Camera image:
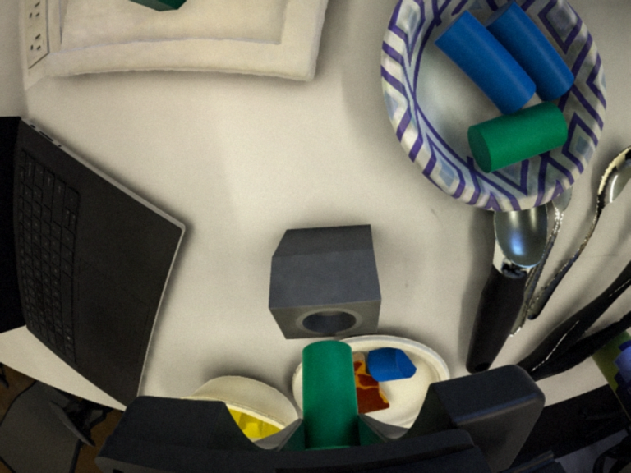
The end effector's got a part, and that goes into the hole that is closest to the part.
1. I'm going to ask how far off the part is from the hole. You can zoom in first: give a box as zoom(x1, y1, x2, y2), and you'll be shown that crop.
zoom(210, 260, 400, 450)
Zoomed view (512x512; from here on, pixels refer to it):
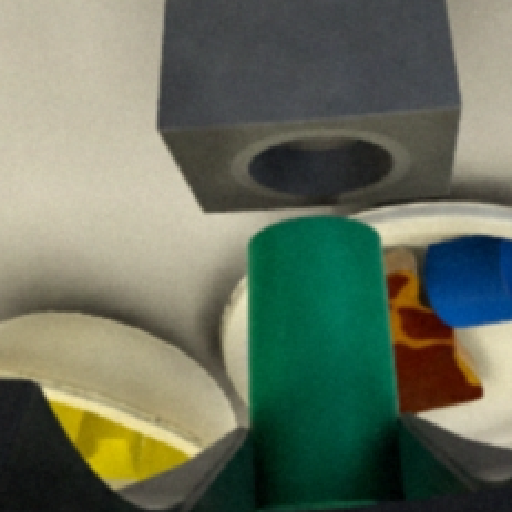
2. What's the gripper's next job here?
Swing the part's tail end 7 degrees away from the camera, pivoting on its leading end. Move the part 2 mm right and 11 mm toward the camera. Then guide it straight in.
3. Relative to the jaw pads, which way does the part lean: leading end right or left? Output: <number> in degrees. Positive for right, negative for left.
2
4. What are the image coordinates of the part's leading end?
(314, 245)
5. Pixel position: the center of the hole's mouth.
(321, 168)
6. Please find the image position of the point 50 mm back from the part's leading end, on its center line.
(327, 468)
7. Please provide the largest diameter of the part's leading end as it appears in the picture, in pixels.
134 px
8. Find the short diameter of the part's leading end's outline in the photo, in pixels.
57 px
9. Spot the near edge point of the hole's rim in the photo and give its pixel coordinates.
(320, 136)
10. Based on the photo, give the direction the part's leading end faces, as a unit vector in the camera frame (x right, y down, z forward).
[-0.03, -0.69, 0.73]
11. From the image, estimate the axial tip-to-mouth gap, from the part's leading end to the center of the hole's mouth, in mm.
14 mm
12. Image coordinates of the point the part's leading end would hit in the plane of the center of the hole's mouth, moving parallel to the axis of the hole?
(312, 187)
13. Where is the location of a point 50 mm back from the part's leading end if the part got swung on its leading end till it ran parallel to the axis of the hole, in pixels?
(323, 471)
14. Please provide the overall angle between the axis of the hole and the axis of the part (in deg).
7 degrees
